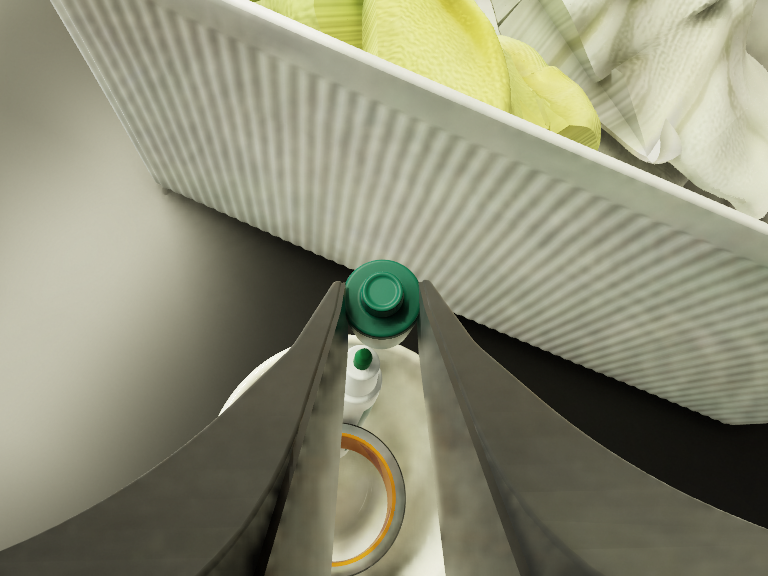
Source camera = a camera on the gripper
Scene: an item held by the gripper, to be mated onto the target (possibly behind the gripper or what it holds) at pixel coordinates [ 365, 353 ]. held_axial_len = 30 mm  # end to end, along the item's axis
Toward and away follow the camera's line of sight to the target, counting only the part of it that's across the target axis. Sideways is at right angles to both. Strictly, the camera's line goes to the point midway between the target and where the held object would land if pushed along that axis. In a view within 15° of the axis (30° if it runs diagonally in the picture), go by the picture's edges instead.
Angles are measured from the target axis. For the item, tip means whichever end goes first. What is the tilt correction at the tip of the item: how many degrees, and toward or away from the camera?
9° toward the camera
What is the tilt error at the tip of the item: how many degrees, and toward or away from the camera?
9° away from the camera
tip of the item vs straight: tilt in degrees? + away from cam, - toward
+9°
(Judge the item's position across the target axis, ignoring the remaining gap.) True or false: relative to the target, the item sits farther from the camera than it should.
True
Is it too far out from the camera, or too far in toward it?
Too far out from the camera, 9 mm.
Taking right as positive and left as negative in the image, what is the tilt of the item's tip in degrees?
7°
